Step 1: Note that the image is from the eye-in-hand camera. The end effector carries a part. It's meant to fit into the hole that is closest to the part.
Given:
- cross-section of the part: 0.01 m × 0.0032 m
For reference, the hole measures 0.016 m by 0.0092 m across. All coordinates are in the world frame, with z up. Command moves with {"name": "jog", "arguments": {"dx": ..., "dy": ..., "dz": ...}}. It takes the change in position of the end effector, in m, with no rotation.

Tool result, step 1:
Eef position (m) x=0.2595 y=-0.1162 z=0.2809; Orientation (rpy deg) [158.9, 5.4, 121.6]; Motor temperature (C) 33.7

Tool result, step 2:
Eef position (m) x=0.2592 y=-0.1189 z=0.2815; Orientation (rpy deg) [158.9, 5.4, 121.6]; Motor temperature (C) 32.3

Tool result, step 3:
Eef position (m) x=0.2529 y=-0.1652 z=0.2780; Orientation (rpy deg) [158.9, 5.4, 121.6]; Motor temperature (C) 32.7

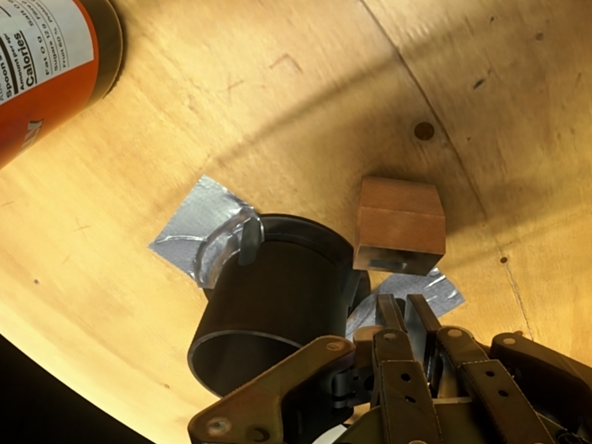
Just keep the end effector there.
{"name": "jog", "arguments": {"dx": 0.0000, "dy": 0.0000, "dz": 0.0000}}
